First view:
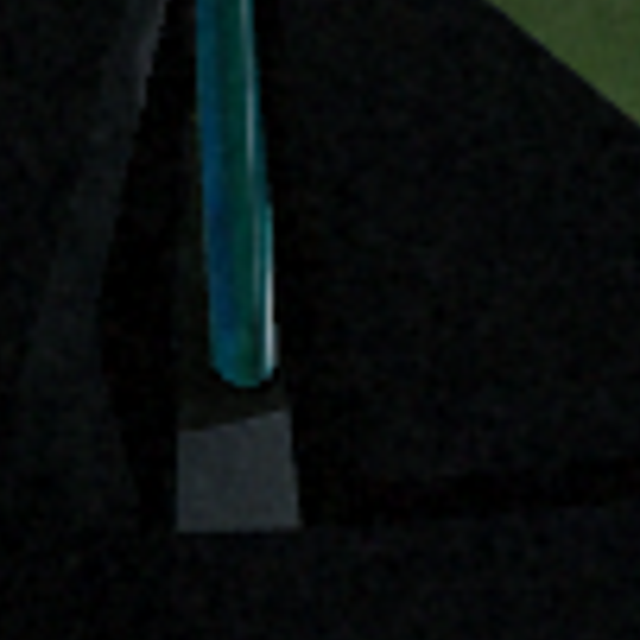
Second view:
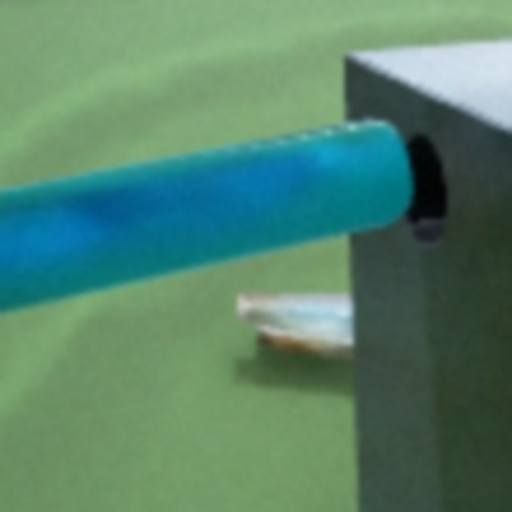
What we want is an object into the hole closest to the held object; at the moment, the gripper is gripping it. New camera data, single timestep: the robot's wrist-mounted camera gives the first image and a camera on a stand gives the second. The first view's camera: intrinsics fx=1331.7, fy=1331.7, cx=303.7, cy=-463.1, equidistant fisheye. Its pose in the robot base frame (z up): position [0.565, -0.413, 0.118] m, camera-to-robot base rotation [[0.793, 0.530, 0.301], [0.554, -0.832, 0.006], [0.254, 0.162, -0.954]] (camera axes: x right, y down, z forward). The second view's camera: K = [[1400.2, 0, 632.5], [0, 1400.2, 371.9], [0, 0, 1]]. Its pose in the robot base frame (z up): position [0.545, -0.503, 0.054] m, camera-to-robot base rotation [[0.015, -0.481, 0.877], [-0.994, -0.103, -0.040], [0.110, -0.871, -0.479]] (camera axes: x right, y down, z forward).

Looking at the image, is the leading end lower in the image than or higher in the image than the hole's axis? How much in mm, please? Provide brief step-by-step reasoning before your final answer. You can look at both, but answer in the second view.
Leading end at (396, 168), hole at (423, 191)
Gap along the axis ≈ 2.7 mm
Pushed straight in, it lands at (429, 164)
Its miss has a component of 26.5 px toward the top of the picture
Scale that way ≈ 13.5 px/mm
Offset = 26.5 / 13.5 = 2.0 mm
Answer: Higher, 2.0 mm

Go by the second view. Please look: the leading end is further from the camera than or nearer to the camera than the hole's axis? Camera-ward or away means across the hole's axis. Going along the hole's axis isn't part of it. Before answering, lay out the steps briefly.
The second view: leading end at (396, 168), hole at (423, 191)
The first view: leading end at (243, 367), hole at (246, 367)
Let g be the gap along the axis, d the offset away from the second view's camera, and s the offset downward in the second view
s ≈ -2.0 mm
In the second view it looks 1.7 mm out along the axis: 0.9 g + 0.44 d = 1.7
In the first view it looks -0.3 mm across the axis (right is positive): 0.82 d - 0.57 s = -0.3
Solving: g = 2.7 mm, d = -1.8 mm
Answer: Nearer

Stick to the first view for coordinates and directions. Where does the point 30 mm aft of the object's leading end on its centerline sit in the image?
(233, 132)

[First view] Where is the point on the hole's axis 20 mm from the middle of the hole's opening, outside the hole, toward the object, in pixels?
(238, 232)

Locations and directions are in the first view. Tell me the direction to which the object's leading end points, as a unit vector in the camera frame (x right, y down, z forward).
[0.02, 1.00, 0.08]

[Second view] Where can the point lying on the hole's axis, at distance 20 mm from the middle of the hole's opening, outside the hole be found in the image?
(159, 229)

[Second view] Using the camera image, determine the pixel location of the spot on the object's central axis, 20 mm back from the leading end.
(120, 227)

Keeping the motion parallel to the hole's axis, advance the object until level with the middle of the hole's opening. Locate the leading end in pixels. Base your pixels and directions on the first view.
(244, 384)
